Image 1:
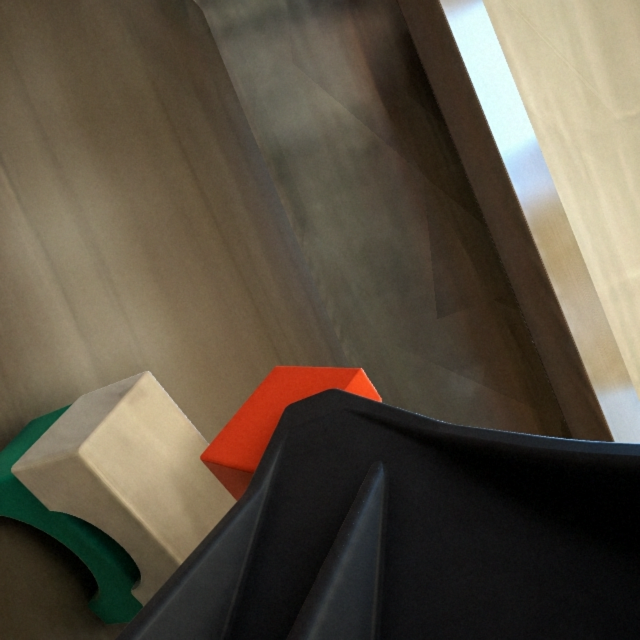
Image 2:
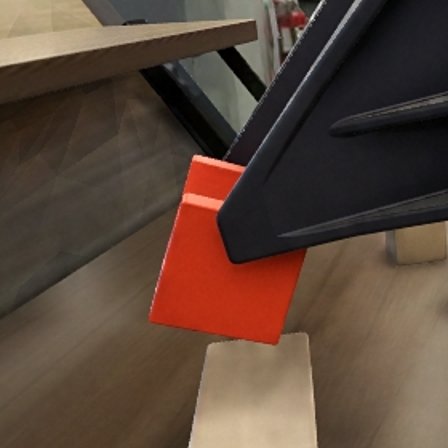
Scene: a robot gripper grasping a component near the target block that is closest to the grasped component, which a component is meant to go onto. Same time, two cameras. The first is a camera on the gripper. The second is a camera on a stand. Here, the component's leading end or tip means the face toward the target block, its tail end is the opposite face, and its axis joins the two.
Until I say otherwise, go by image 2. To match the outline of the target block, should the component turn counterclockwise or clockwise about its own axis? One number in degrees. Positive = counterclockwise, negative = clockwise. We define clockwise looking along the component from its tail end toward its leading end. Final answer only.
-3
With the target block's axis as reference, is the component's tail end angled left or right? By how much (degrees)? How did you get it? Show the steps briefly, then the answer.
Leading end at [216, 290]
10 mm back along its center line: [225, 255]
If it were straight, that would be at [211, 255]
The difference has a component of 14.2 px right
At about 3.99 px/mm, that's 14.2 / 3.99 = 3.6 mm
Its tail end leans asin(3.6 / 10) = 21° that way, so its leading end points left
=> Right, 21°
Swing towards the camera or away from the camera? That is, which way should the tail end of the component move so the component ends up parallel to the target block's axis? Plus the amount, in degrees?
Towards, 1°
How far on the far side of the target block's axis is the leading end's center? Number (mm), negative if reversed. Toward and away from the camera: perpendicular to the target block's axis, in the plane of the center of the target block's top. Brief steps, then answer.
Image 2: leading end at [216, 290], target block at [254, 388]
Image 1: leading end at [306, 492], target block at [195, 495]
Let g be the gap along the axis, d the offset away from image 2's camera, and s the offset to the right in image 2
s ≈ -6.3 mm
In image 2 it looks 26.8 mm out along the axis: 0.87 g + 0.49 d + 0.01 s = 26.8
In image 1 it looks 5.5 mm across the axis (down is positive): 0.71 d + 0.71 s = 5.5
Solving: g = 23.0 mm, d = 14.0 mm
=> +14.0
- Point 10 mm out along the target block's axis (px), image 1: [224, 488]
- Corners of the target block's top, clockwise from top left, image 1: [149, 365], [282, 529], [241, 627], [77, 449]
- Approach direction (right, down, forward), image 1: [-0.81, 0.31, 0.50]
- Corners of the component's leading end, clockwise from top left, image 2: [167, 246], [266, 267], [277, 346], [146, 323]
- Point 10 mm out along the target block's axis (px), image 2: [250, 354]
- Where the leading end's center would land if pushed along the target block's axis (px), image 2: [227, 368]
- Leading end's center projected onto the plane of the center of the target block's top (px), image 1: [237, 507]
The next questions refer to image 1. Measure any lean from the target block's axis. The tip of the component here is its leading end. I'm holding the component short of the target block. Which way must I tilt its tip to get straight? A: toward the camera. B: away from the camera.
A
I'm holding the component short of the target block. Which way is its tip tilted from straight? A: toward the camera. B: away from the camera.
B
